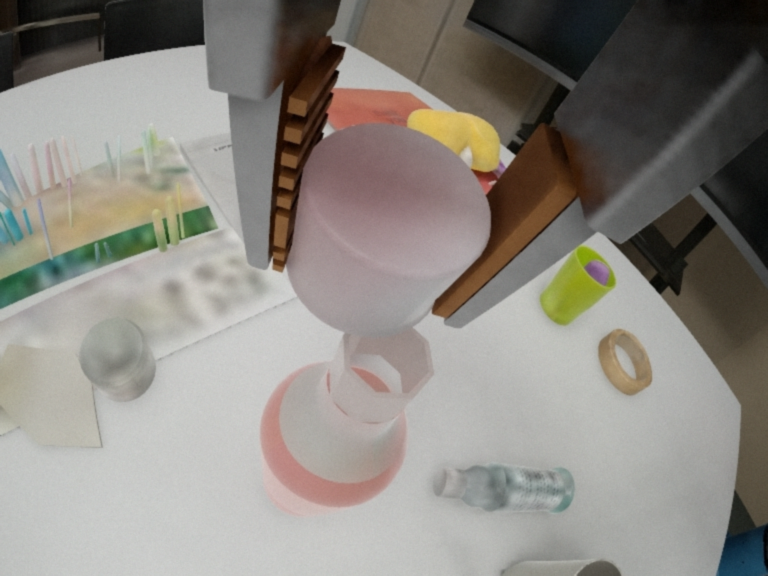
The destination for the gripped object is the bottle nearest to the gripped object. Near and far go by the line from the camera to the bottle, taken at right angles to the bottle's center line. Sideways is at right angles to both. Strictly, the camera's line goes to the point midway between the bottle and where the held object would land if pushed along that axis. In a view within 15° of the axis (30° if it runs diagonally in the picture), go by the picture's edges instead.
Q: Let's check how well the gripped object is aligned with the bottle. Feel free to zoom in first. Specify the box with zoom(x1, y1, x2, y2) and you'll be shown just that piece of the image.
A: zoom(160, 0, 600, 440)
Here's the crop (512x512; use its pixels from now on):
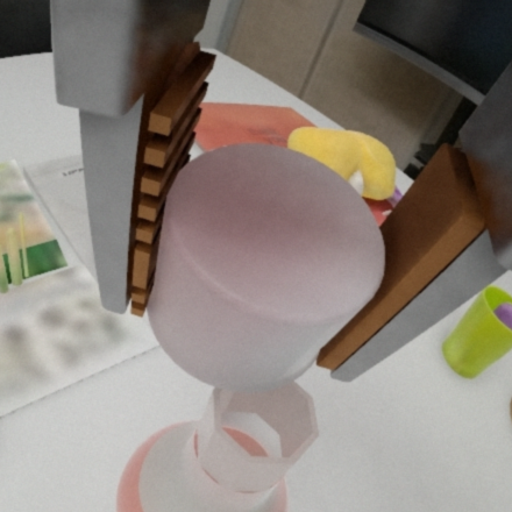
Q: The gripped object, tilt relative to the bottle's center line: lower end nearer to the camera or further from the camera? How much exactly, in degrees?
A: 12° further
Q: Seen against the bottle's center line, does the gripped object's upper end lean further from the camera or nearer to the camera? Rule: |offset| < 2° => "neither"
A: nearer
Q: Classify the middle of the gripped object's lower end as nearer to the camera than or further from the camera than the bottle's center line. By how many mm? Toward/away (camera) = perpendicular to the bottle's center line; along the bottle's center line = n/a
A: 0.8 mm further
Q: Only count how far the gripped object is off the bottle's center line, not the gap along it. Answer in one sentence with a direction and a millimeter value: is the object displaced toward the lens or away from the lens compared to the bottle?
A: It is displaced 0.8 mm away from the lens.
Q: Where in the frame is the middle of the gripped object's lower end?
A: (241, 302)
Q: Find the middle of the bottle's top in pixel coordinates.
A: (266, 412)
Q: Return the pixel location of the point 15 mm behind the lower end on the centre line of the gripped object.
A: (267, 249)
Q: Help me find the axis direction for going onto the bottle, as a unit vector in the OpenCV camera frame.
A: [-0.30, 0.61, 0.74]
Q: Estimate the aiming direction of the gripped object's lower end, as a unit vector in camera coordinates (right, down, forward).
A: [-0.28, 0.42, 0.86]
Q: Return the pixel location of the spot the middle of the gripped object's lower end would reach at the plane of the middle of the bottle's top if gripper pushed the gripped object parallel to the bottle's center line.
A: (210, 379)
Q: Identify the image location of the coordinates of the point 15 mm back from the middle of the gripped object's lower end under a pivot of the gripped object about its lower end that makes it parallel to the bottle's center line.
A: (269, 233)
